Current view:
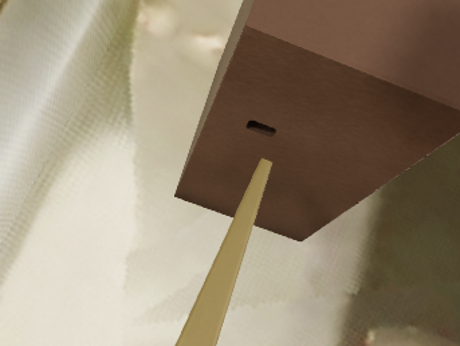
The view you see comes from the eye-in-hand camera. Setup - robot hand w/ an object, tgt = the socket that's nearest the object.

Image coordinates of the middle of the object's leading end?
[266, 161]

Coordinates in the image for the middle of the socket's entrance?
[261, 128]

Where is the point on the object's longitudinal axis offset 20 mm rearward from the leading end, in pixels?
[232, 249]

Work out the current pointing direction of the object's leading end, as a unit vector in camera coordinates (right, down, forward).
[0.36, -0.90, 0.26]

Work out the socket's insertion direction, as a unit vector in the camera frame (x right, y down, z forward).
[0.29, -0.92, 0.25]

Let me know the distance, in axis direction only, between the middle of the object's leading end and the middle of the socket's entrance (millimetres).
9 mm

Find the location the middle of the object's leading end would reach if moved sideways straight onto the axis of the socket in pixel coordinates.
[249, 165]

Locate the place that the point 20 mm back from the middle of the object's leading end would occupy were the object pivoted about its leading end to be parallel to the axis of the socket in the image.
[239, 252]

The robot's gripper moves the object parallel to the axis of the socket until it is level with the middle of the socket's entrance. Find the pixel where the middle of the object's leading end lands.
[277, 123]

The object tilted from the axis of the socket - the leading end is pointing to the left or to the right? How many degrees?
right, 4°

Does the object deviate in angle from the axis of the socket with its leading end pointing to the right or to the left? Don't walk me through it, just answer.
right

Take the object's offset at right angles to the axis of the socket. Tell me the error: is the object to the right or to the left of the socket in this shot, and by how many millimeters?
To the right, 3 millimeters

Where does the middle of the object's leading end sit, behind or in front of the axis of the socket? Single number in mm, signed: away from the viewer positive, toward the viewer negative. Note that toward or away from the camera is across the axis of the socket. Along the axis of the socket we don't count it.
-3

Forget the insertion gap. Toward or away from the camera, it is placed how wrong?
Too much toward the camera
